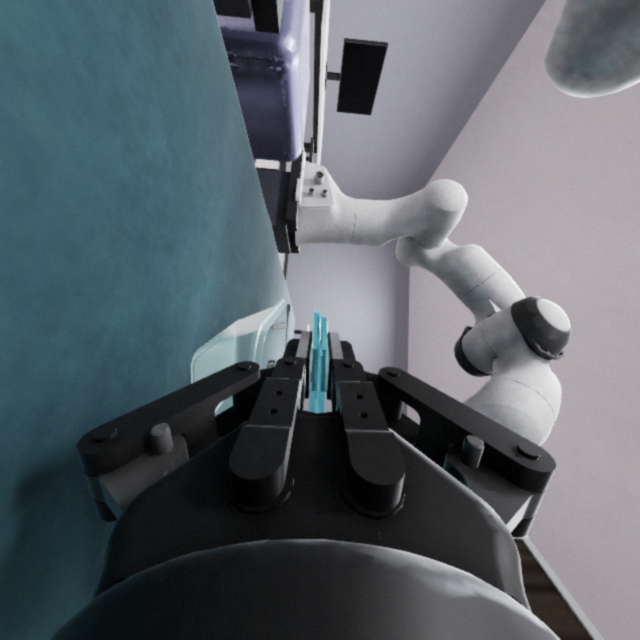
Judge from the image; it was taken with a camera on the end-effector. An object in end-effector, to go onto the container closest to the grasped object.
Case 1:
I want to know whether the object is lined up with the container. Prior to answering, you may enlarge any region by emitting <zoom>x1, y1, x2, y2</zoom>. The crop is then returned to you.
<zoom>140, 240, 500, 600</zoom>
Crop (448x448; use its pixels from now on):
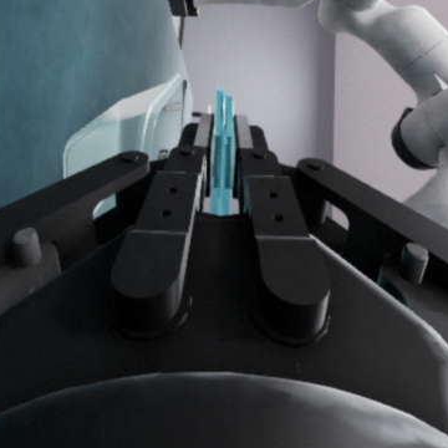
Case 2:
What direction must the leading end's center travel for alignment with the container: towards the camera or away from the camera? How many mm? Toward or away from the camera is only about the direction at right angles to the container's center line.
Hard to tell from this view: probably between 18.0 mm towards and 10.0 mm away. I'd look again from closer, or from another side.
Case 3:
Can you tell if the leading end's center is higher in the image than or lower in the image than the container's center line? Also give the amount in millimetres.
higher, 0.7 mm
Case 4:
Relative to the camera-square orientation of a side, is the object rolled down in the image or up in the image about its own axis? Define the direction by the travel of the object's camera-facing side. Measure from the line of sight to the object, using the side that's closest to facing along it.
down
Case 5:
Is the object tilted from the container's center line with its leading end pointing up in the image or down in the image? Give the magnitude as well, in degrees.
down, 2°
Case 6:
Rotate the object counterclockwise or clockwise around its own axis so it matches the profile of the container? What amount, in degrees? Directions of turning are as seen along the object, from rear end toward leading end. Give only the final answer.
counterclockwise, 8°
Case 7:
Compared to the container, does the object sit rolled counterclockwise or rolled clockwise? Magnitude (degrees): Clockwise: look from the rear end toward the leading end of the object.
clockwise, 8°
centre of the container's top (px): [169, 170]
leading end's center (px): [211, 172]
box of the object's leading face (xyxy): [205, 79, 215, 350]
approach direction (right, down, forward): [-1.00, -0.08, -0.02]
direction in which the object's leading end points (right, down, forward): [-1.00, -0.04, -0.03]
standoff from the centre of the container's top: 28.0 mm
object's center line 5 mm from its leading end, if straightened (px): [219, 172]
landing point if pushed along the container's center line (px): [168, 169]
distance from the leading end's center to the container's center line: 5.1 mm
